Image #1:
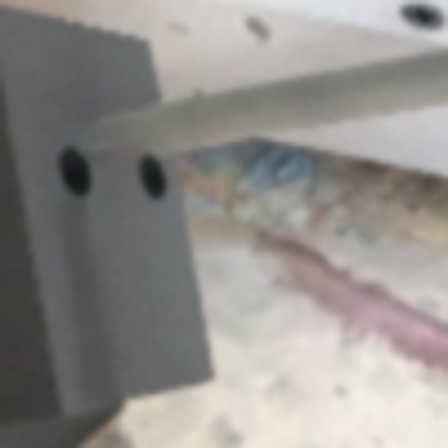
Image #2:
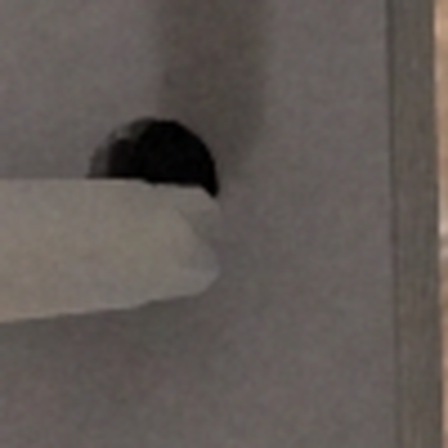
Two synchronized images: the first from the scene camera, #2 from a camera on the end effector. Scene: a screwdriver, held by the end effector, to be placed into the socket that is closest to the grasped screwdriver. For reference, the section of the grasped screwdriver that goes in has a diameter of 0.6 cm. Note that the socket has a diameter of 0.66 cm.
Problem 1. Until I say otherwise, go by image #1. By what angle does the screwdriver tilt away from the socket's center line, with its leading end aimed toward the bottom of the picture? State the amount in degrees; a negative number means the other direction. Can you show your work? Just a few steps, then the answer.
Leading end at (77, 146)
30 mm back along its center line: (310, 101)
If it were straight, that would be at (297, 79)
The difference has a component of 24.6 px toward the bottom of the picture
At about 8.96 px/mm, that's 24.6 / 8.96 = 2.7 mm
Its tail end leans asin(2.7 / 30) = 5° that way, so its leading end points toward the top of the picture
Answer: -5

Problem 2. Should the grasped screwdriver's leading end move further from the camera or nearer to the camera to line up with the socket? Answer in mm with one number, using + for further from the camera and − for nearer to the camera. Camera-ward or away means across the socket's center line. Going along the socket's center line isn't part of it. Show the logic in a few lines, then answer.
Image #1: leading end at (77, 146), socket at (75, 171)
Image #2: leading end at (192, 238), socket at (152, 183)
Let g be the gap along the axis, d the offset away from image #1's camera, and s the offset downward in image #1
s ≈ -3.0 mm
In image #1 it looks 1.2 mm out along the axis: 0.84 g + 0.55 d + 0.01 s = 1.2
In image #2 it looks -0.9 mm out along the axis: 0.21 g + 0.97 d - 0.12 s = -0.9
Solving: g = 2.7 mm, d = -1.9 mm
Answer: 1.9

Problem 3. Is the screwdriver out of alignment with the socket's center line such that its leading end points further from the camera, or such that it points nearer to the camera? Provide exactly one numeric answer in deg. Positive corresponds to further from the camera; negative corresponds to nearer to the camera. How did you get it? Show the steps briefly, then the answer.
If it were straight, the screwdriver would be seen about 57° from end-on
It's seen about 62° from end-on
Its tail end leans 62 - 57 = 5° further from the camera, so its leading end points nearer to the camera
Answer: -5

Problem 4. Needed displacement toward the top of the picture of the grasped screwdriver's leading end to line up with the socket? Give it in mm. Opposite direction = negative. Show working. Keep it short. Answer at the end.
Leading end at (77, 146), socket at (75, 171)
Gap along the axis ≈ 2.6 mm
Pushed straight in, it lands at (60, 151)
Its miss has a component of 23.9 px toward the top of the picture
Scale that way ≈ 7.94 px/mm
Offset = 23.9 / 7.94 = 3.0 mm
Answer: -3.0

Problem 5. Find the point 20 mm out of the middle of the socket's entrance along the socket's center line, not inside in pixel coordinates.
(213, 131)

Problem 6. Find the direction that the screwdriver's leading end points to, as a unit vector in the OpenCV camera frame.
[-0.84, 0.08, 0.53]

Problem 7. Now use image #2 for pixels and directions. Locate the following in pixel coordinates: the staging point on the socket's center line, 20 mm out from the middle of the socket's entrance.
(62, 216)

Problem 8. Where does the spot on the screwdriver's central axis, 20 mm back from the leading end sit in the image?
(59, 246)

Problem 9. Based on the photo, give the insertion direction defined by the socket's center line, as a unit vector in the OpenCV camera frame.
[0.37, -0.08, 0.93]

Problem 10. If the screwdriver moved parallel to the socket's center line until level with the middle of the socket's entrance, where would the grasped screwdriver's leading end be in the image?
(202, 234)

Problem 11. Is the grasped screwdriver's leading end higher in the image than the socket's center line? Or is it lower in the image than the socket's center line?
Lower

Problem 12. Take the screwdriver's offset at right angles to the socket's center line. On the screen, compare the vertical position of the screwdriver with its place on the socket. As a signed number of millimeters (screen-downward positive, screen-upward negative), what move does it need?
-2.4 mm
